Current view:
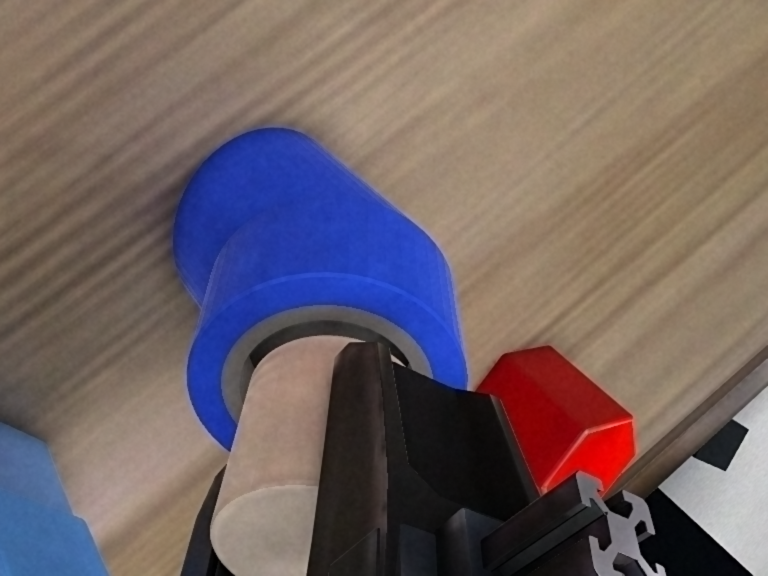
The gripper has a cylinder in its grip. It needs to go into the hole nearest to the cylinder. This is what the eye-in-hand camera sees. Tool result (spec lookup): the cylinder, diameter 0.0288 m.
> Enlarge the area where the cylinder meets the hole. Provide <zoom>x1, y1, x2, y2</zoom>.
<zoom>160, 210, 520, 570</zoom>
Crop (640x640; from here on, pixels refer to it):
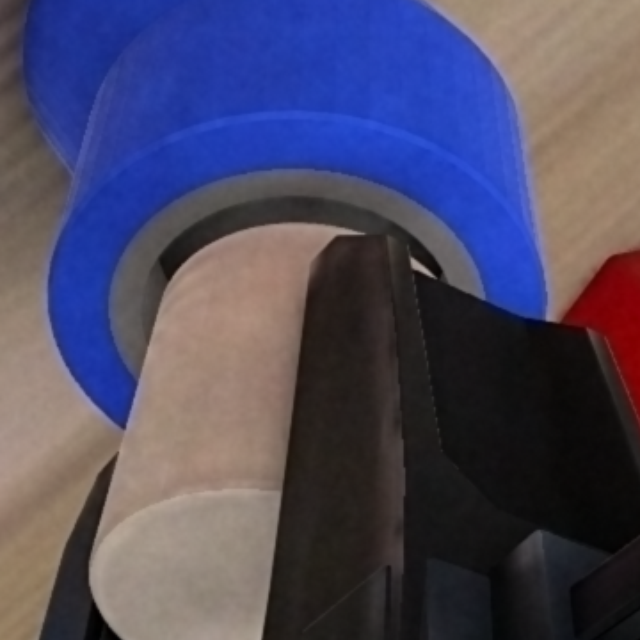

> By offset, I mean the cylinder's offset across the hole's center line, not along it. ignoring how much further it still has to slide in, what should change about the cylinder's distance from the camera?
make it farther
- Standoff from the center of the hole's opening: 7.4 mm
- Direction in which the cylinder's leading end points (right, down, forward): [0.07, -0.63, 0.78]
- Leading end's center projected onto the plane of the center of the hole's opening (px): (314, 281)

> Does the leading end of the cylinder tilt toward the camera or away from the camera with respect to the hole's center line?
Toward

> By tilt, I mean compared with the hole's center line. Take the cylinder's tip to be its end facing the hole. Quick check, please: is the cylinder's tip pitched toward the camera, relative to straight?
Yes
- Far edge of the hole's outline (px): (293, 430)

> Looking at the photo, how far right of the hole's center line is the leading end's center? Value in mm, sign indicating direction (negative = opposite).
1.4

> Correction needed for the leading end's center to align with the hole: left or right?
Left

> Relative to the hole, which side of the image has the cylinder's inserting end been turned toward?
Right
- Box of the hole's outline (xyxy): [140, 196, 454, 430]
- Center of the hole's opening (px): (298, 320)
